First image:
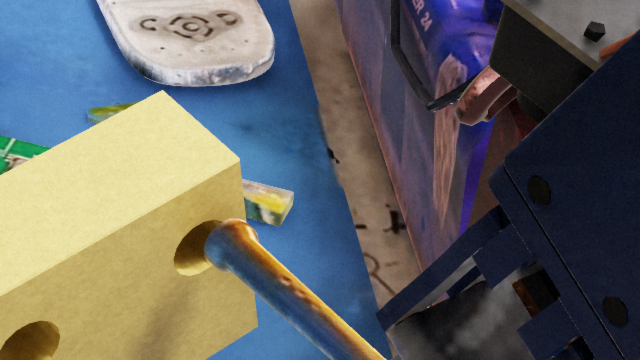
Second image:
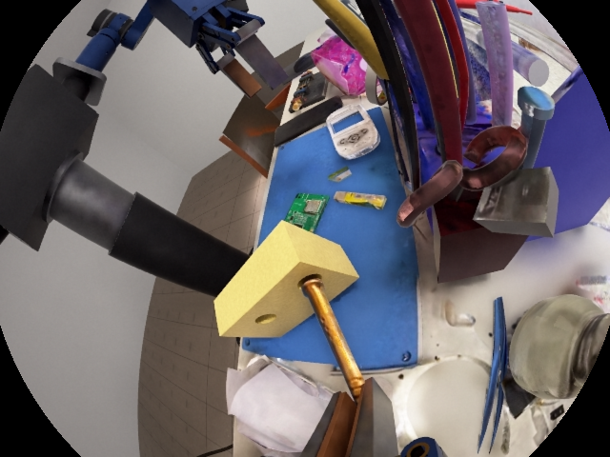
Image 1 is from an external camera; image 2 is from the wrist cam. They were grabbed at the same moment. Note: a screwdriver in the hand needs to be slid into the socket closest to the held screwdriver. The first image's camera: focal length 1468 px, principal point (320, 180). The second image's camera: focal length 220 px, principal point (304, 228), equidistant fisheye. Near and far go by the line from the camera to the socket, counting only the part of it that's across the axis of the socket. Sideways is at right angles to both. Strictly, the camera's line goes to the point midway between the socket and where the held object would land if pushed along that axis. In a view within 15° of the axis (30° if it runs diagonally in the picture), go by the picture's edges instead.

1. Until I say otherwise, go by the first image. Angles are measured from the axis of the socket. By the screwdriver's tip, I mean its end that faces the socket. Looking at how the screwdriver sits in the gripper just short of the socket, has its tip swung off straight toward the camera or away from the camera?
Its tip has swung 2° away from the camera.
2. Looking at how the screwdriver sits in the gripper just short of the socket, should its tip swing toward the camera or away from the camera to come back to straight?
Its tip should swing 2° toward the camera.
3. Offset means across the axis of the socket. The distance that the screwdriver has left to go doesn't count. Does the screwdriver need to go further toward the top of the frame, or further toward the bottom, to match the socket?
Further toward the bottom
